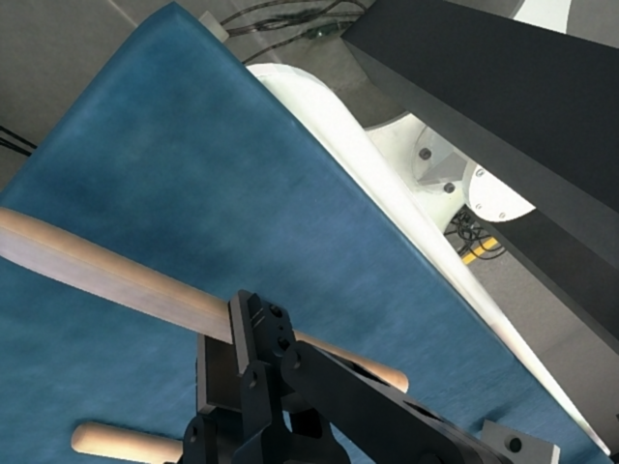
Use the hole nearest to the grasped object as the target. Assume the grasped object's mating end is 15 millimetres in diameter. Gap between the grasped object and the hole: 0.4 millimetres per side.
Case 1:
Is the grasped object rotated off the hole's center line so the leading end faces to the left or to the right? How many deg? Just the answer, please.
8.4° right
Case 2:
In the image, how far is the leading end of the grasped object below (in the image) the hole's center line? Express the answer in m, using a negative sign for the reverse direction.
0.0041
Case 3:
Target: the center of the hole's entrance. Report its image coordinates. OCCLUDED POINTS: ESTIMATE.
[512, 443]
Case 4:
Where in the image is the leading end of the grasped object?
[400, 385]
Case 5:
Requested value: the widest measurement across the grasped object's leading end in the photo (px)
22
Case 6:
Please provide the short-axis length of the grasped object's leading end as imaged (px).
18
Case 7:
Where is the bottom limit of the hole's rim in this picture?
[515, 452]
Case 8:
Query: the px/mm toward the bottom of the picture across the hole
1.2
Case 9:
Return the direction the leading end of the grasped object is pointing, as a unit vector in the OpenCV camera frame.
[0.70, 0.44, 0.56]
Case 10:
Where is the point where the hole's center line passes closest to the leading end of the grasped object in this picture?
[404, 377]
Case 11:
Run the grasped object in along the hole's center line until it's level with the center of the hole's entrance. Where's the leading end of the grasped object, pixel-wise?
[511, 448]
